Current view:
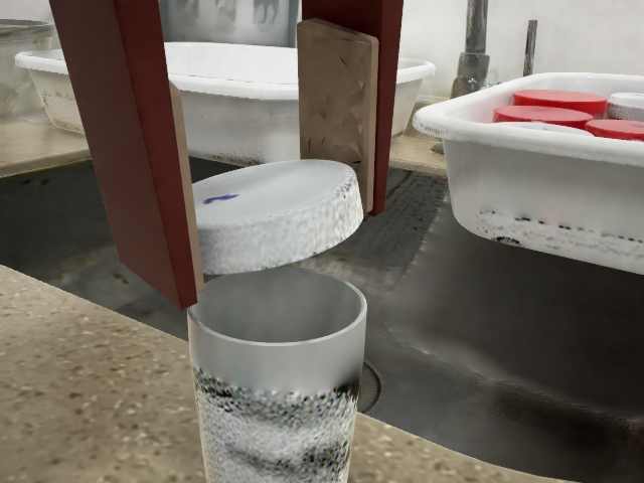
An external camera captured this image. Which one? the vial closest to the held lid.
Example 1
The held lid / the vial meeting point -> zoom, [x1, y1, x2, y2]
[130, 90, 470, 430]
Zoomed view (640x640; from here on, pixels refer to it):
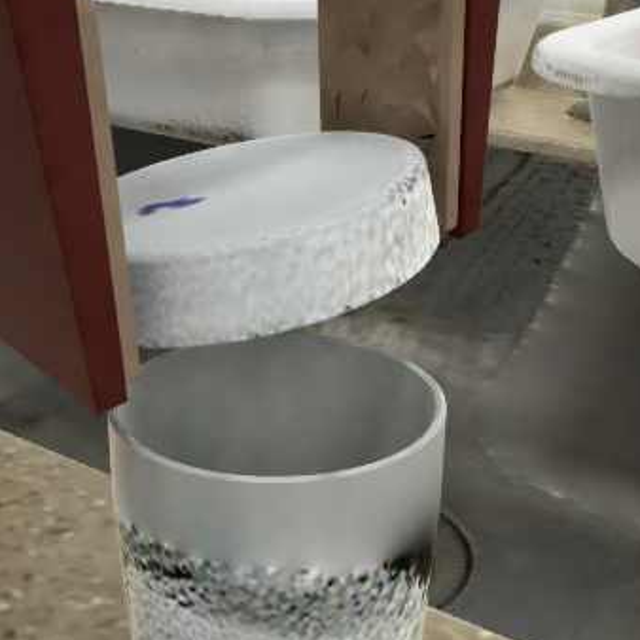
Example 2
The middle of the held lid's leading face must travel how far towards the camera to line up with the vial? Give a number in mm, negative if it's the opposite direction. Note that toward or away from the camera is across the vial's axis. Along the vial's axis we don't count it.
3
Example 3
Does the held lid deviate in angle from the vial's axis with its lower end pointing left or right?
Right
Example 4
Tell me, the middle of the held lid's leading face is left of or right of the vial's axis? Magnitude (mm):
Left, 3 mm
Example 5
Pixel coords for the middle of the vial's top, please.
[278, 396]
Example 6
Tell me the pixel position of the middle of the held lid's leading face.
[254, 267]
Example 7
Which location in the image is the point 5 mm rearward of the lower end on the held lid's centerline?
[245, 226]
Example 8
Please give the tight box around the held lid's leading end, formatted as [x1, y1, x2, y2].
[68, 204, 439, 349]
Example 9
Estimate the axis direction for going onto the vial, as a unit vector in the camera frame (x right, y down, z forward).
[-0.03, 0.94, 0.35]
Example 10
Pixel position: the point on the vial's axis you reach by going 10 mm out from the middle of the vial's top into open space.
[279, 315]
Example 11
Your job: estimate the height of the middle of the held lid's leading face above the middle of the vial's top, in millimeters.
15 mm
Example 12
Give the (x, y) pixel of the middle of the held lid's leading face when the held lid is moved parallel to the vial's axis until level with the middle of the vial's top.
[254, 384]
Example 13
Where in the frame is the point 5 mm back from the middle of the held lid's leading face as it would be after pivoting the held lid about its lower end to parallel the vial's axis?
[254, 225]
